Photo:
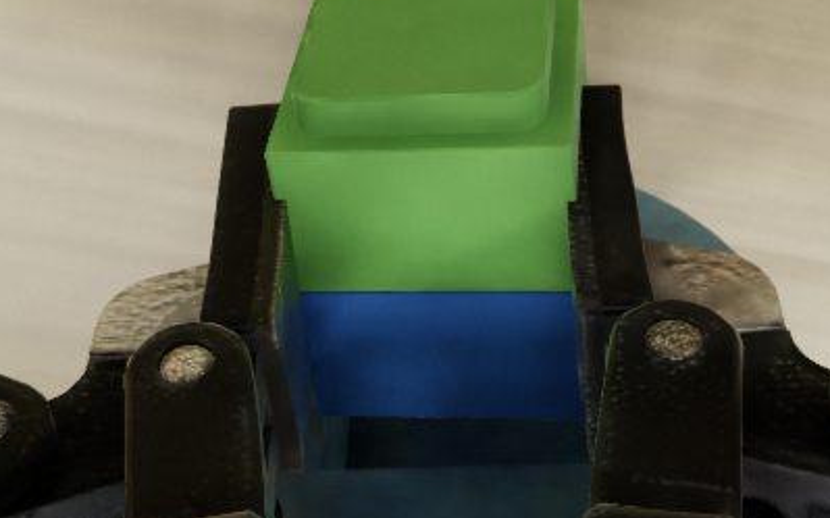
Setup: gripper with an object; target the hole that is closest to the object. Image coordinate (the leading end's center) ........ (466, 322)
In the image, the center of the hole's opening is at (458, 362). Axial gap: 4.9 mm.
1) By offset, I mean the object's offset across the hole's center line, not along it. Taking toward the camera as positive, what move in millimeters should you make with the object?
1.7 mm

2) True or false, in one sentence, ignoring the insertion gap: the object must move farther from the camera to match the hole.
False, it must not move farther from the camera.

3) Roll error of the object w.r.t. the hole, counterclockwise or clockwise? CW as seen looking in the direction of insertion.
clockwise

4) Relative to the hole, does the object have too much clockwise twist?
Yes.
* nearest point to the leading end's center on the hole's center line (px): (454, 334)

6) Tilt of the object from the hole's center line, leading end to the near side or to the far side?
near side

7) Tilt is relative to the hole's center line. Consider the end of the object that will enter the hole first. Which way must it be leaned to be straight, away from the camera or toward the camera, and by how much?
Away from the camera, 2.4°
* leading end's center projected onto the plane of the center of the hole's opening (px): (469, 351)
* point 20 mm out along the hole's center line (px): (443, 241)

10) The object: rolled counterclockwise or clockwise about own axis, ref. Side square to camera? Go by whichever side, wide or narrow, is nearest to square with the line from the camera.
clockwise
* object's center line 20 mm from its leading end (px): (448, 194)

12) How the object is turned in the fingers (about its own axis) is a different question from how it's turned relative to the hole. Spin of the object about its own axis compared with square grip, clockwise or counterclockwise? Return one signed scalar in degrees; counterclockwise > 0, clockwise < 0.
-5.9

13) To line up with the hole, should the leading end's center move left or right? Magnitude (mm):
left, 1.5 mm

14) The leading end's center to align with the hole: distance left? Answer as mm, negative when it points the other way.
1.5
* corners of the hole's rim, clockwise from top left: (338, 276), (583, 265), (599, 462), (318, 470)
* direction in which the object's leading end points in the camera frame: [0.15, 0.84, 0.52]

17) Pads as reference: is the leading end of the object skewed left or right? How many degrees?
right, 2.0°
